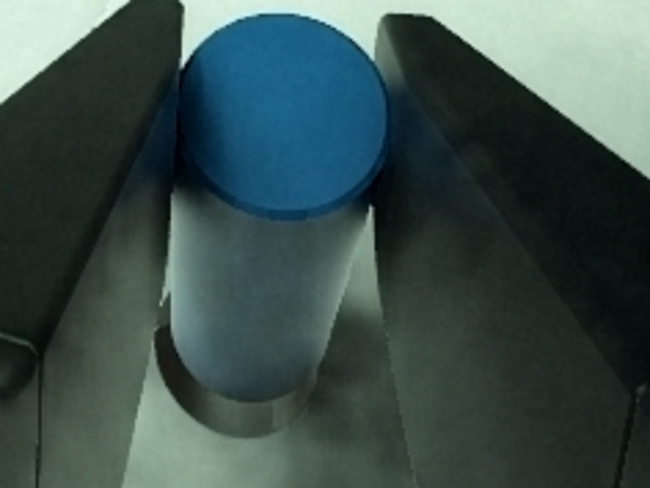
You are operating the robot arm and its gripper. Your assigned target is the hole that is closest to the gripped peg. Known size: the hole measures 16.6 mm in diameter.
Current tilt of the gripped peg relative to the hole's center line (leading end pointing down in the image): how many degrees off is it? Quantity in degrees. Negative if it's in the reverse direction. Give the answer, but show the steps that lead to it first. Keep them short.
Leading end at [249, 319]
30 mm back along its center line: [267, 207]
If it were straight, that would be at [359, 170]
The difference has a component of 42.0 px down in the image
At about 11.08 px/mm, that's 42.0 / 11.08 = 3.8 mm
Its top leans asin(3.8 / 30) = 7° that way, so its leading end points up in the image
Final answer: -7
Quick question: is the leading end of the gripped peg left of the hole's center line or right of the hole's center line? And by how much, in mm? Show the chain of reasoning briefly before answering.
Leading end at [249, 319], hole at [237, 347]
Gap along the axis ≈ 3.0 mm
Pushed straight in, it lands at [240, 331]
Its miss has a component of 3.9 px right
Scale that way ≈ 9.59 px/mm
Offset = 3.9 / 9.59 = 0.4 mm
Final answer: Right, 0.4 mm
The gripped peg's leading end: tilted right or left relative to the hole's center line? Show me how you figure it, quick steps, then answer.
Leading end at [249, 319]
30 mm back along its center line: [267, 207]
If it were straight, that would be at [359, 170]
The difference has a component of 90.5 px left
At about 11.46 px/mm, that's 90.5 / 11.46 = 7.9 mm
Its top leans asin(7.9 / 30) = 15° that way, so its leading end points right
Final answer: Right
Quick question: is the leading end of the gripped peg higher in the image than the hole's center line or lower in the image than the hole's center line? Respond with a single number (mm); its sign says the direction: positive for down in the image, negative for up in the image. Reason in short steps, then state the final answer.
Leading end at [249, 319], hole at [237, 347]
Gap along the axis ≈ 3.0 mm
Pushed straight in, it lands at [240, 331]
Its miss has a component of 16.6 px up in the image
Scale that way ≈ 9.96 px/mm
Offset = 16.6 / 9.96 = 1.7 mm
Final answer: -1.7
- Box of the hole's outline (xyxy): [156, 266, 316, 436]
